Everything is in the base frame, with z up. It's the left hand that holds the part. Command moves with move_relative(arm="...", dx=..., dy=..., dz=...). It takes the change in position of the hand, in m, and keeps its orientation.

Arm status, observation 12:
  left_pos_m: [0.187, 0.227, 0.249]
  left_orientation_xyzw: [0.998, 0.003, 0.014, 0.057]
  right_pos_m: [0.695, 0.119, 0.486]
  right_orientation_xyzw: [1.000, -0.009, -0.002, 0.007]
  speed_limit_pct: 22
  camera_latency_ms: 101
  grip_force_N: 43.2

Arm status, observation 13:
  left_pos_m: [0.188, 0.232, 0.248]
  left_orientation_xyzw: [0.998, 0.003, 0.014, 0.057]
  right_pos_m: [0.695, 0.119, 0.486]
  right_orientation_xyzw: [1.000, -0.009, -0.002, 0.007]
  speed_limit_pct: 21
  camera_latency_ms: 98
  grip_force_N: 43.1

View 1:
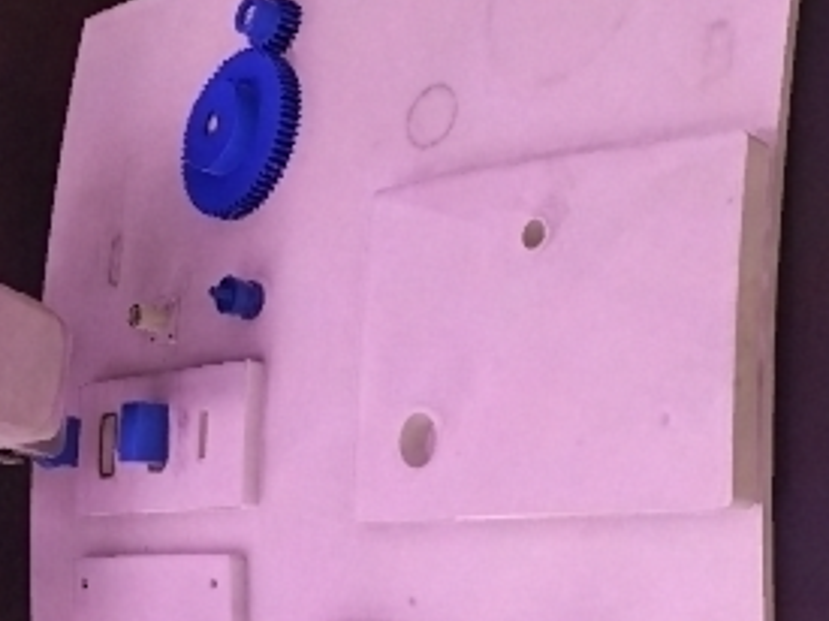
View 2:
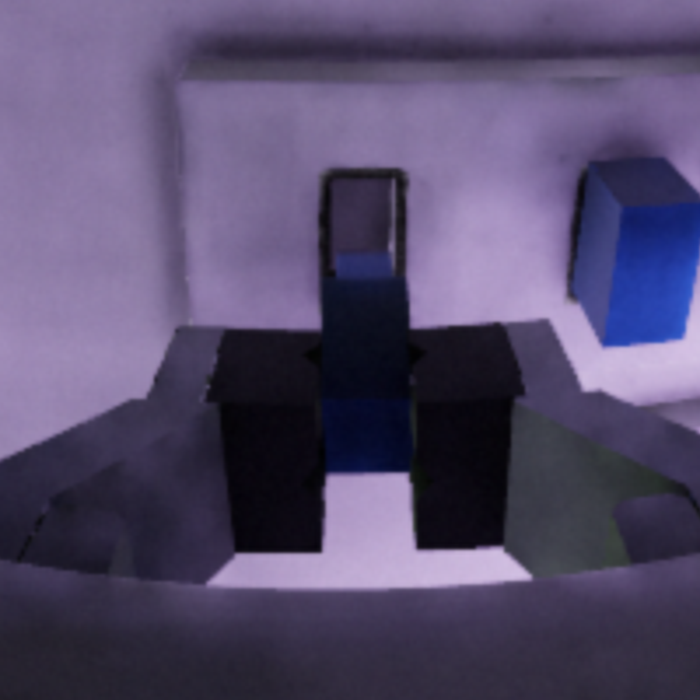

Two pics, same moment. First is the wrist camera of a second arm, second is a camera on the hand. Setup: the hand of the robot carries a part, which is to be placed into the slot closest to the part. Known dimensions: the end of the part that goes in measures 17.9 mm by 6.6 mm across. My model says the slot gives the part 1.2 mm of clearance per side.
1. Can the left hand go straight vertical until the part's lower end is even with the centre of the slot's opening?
move_relative(arm="left", dx=0.000, dy=0.000, dz=-0.016)
